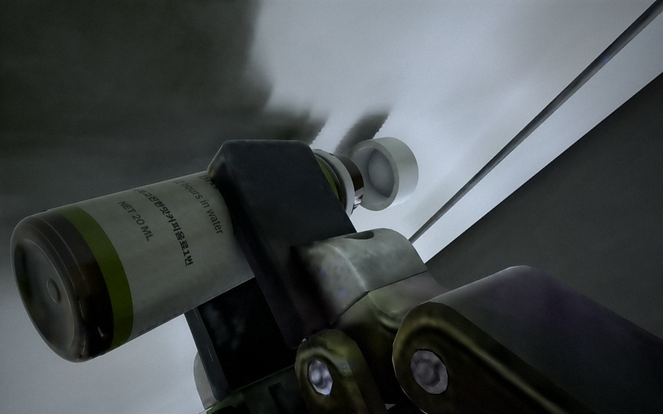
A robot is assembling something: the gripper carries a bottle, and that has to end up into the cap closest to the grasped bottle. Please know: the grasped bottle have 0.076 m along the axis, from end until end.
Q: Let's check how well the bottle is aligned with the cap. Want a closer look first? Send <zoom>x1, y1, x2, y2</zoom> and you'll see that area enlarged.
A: <zoom>70, 0, 480, 410</zoom>
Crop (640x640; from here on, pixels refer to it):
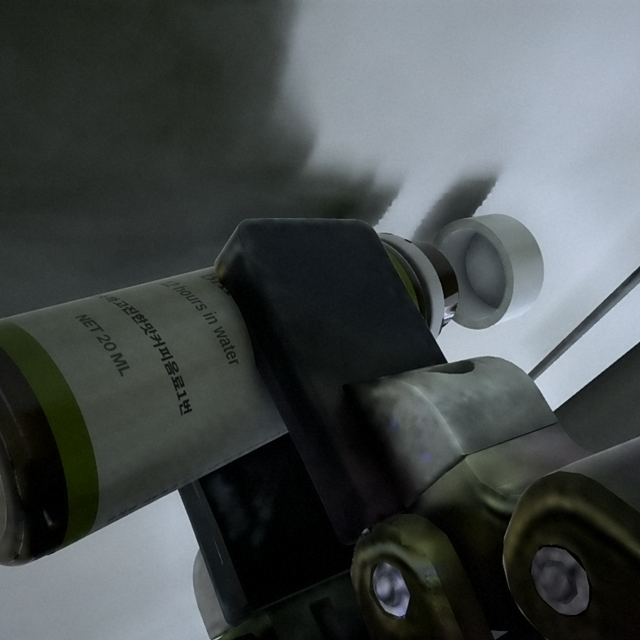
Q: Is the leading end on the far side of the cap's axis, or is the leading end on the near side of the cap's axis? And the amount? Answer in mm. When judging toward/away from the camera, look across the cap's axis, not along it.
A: 3.1 mm to the near side
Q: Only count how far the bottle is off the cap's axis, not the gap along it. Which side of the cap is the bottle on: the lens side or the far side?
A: the lens side
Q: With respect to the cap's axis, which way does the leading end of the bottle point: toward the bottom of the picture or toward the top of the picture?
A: up
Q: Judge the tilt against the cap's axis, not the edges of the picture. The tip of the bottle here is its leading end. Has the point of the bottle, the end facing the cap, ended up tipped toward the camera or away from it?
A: Away from it
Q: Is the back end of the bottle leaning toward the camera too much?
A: Yes
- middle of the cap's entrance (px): (468, 275)
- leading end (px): (420, 286)
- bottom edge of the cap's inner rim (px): (480, 319)
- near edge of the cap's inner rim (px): (503, 265)
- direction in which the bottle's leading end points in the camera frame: [0.59, -0.26, 0.77]
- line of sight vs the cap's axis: 43°
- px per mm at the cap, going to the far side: 3.8
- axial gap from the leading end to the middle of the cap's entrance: 16.2 mm
